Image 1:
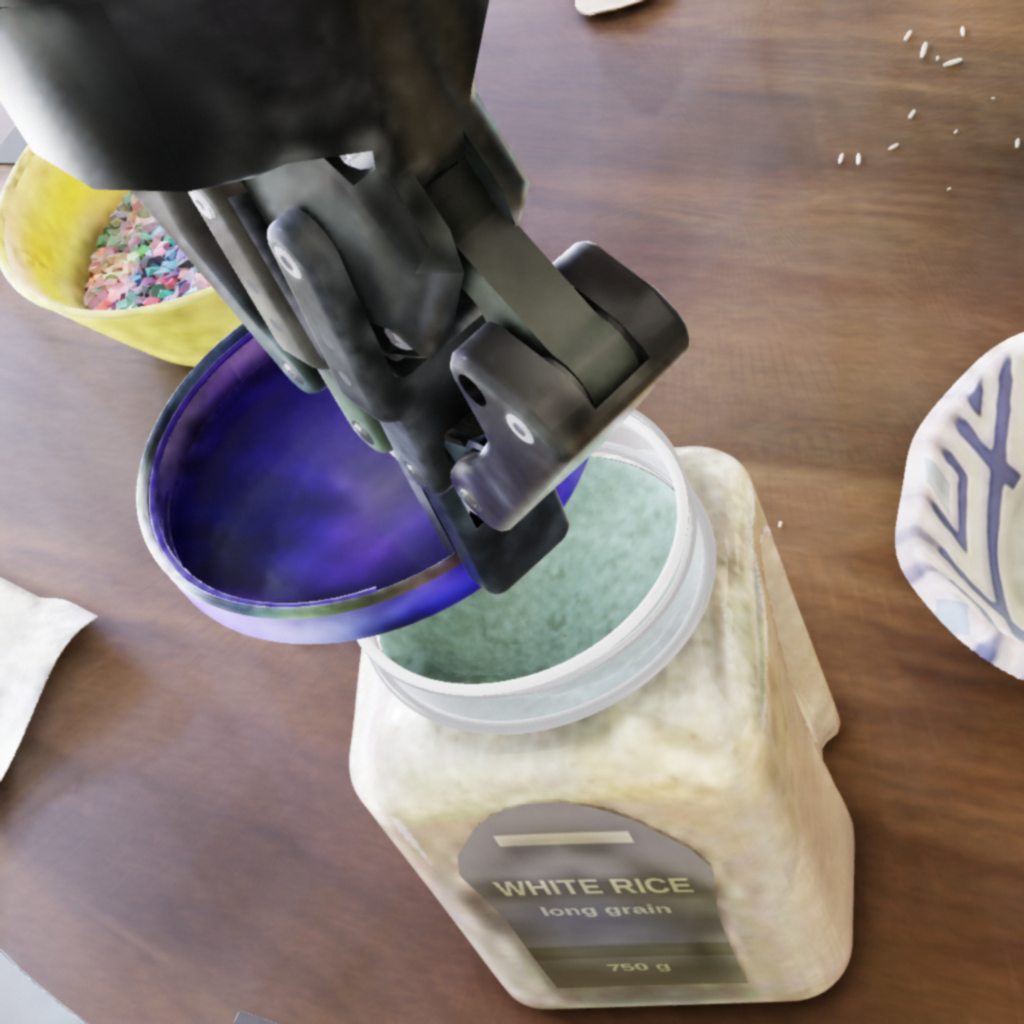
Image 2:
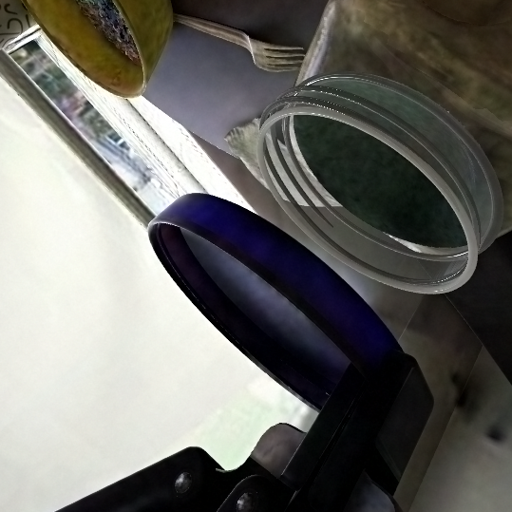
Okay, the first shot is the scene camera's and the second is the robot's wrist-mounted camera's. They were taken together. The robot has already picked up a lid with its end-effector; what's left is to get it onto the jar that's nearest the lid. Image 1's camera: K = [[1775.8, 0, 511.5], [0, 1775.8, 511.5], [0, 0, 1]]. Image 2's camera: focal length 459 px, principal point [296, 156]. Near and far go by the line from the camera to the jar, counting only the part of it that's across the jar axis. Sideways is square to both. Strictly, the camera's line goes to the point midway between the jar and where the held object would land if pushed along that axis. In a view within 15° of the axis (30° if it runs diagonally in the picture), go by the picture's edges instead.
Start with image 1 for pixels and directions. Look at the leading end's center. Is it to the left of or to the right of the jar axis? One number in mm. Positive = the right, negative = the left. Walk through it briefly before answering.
Leading end at [377, 459], jar at [508, 535]
Gap along the axis ≈ 33.2 mm
Pushed straight on, it lands at [432, 548]
Its miss has a component of 72.9 px to the left
Scale that way ≈ 4.36 px/mm
Offset = 72.9 / 4.36 = 16.7 mm
Answer: -16.7
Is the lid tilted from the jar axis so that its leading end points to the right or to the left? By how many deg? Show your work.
Leading end at [377, 459]
10 mm back along its center line: [359, 429]
If it were straight, that would be at [359, 430]
The difference has a component of 0.6 px to the right
At about 4.7 px/mm, that's 0.6 / 4.7 = 0.1 mm
Its tail end leans asin(0.1 / 10) = 1° that way, so its leading end points to the left
Answer: 1° left
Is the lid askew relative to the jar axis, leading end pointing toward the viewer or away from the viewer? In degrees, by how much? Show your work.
If it were straight, the lid would be seen about 47° from end-on
It's seen about 47° from end-on
Its tail end leans 47 - 47 = 0°
Answer: 0°
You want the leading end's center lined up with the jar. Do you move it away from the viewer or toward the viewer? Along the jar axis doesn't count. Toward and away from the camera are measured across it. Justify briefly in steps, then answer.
Image 1: leading end at [377, 459], jar at [508, 535]
Image 2: leading end at [284, 301], jar at [351, 210]
Let g be the gap along the axis, d the offset away from image 1's camera, and s the offset to the right in image 1
s ≈ -16.7 mm
In image 1 it looks 28.2 mm out along the axis: 0.68 g + 0.74 d + 0.02 s = 28.2
In image 2 it looks 0.1 mm across the axis (right is positive): -0.89 d - 0.45 s = 0.1
Solving: g = 32.9 mm, d = 8.3 mm
Answer: toward
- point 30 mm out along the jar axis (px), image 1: [463, 453]
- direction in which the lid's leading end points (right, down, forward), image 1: [0.32, 0.62, 0.72]
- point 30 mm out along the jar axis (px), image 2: [300, 279]
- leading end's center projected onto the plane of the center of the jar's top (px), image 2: [337, 230]
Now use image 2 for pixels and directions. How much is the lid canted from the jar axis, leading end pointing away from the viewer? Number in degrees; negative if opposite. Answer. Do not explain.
0
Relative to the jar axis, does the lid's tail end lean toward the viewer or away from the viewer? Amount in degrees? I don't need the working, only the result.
0°
